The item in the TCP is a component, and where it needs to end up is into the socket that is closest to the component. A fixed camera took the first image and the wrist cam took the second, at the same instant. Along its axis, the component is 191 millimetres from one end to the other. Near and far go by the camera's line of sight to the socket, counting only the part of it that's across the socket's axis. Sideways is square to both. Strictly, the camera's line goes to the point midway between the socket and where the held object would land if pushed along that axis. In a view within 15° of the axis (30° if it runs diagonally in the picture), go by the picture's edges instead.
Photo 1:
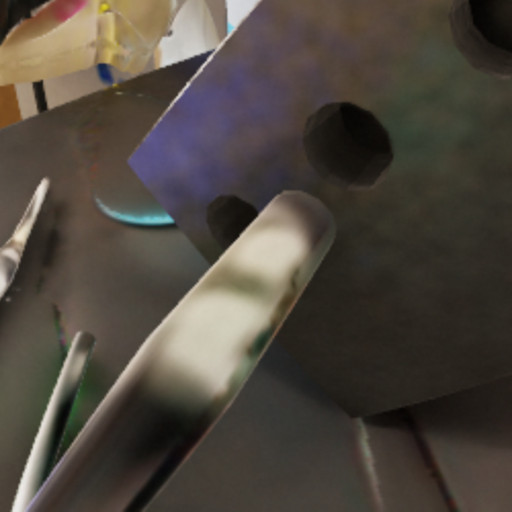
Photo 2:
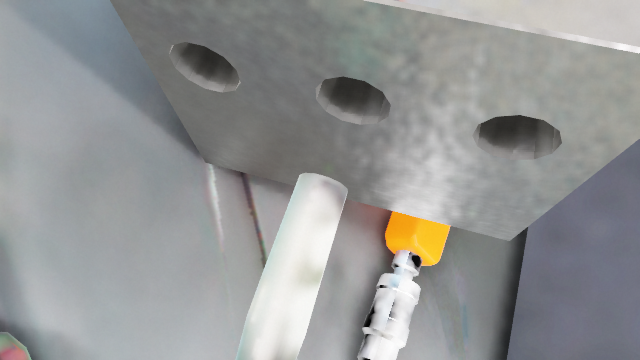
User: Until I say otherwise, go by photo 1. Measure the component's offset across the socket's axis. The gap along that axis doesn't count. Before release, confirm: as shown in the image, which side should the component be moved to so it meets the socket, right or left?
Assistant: Left

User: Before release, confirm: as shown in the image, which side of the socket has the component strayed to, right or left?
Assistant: Right

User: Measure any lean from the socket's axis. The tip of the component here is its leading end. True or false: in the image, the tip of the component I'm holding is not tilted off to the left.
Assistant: False

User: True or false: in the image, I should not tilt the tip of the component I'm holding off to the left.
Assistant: True

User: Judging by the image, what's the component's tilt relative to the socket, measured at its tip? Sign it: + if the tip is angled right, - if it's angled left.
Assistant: -4°

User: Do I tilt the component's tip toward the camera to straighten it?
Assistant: No.

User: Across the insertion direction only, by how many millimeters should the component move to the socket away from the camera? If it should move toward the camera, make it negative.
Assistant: -1.6 mm

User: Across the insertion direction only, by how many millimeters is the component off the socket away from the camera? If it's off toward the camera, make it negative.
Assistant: +1.6 mm
